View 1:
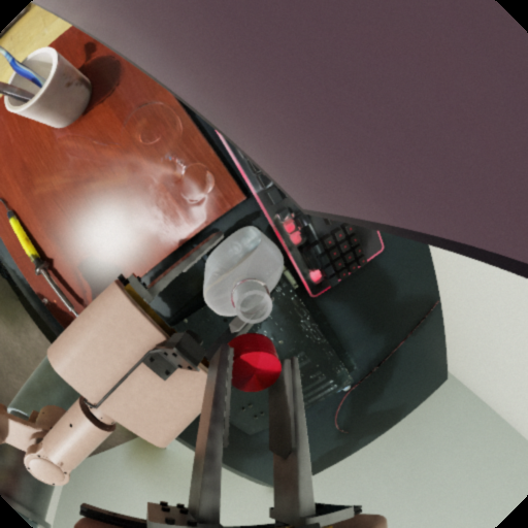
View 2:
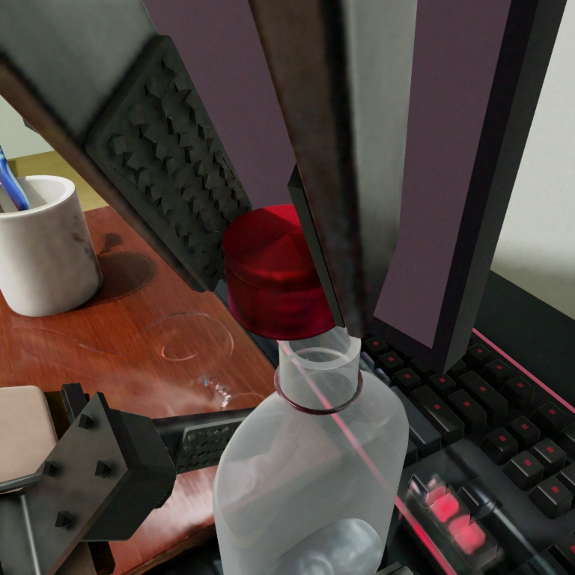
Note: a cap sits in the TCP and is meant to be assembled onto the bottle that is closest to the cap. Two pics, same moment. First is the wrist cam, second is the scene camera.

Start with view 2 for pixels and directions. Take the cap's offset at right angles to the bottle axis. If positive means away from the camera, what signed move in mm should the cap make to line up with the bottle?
+16 mm

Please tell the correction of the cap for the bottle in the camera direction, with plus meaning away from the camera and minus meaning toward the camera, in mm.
+16 mm

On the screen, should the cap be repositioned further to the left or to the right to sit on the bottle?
It should be repositioned further to the right.

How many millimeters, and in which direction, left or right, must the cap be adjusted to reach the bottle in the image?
8 mm, right

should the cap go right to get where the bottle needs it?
yes
